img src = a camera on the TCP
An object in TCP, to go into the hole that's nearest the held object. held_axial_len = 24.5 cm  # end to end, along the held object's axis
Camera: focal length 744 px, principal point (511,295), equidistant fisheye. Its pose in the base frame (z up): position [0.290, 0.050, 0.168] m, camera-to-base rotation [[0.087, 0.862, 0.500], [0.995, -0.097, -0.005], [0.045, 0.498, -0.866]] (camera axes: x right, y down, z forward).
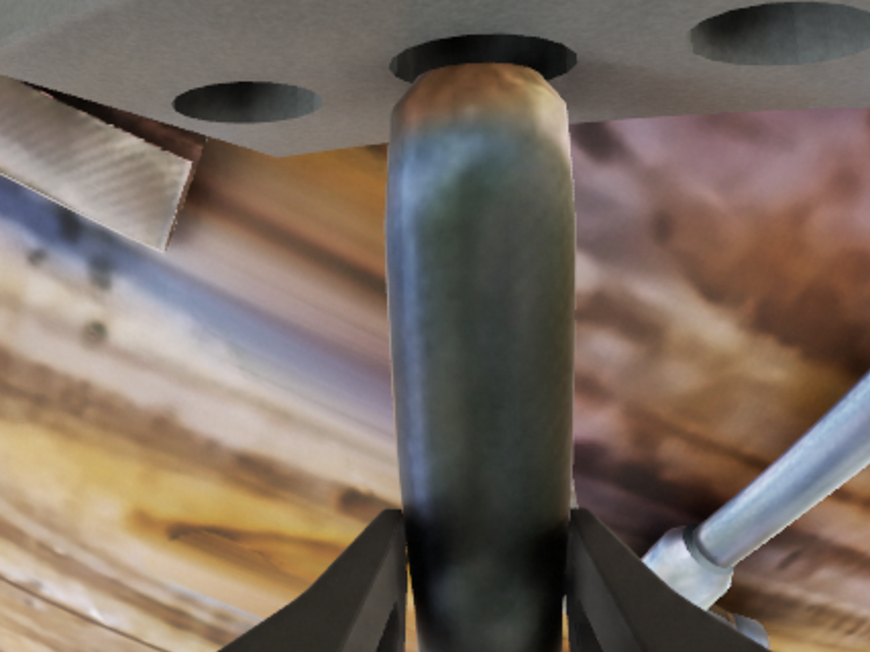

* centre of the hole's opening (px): (482,64)
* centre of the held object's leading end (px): (477,78)
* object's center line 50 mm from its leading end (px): (482,411)
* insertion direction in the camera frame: [-0.01, -1.00, 0.03]
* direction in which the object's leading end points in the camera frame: [-0.02, -1.00, -0.02]
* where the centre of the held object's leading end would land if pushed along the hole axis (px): (477,71)
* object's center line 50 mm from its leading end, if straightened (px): (480,414)
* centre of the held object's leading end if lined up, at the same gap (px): (482,71)

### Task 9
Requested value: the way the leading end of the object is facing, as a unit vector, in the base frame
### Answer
[-0.87, 0.08, -0.48]

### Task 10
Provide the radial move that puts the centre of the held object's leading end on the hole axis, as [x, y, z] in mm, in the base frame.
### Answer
[-1.6, 0.9, 2.7]

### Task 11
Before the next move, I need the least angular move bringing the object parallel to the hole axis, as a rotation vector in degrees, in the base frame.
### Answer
[0, -3, 0]

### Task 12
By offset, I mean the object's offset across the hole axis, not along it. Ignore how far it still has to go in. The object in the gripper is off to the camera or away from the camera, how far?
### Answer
Away from the camera, 3.2 mm.

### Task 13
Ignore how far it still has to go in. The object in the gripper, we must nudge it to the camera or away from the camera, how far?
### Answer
To the camera, 3.2 mm.

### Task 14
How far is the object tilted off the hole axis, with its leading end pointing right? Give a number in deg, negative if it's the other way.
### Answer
0

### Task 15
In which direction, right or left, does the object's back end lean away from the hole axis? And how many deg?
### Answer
0°

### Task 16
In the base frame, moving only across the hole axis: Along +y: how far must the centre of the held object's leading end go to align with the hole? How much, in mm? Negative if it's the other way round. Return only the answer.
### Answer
0.9

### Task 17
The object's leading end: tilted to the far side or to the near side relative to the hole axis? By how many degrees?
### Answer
near side, 3°
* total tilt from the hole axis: 3°
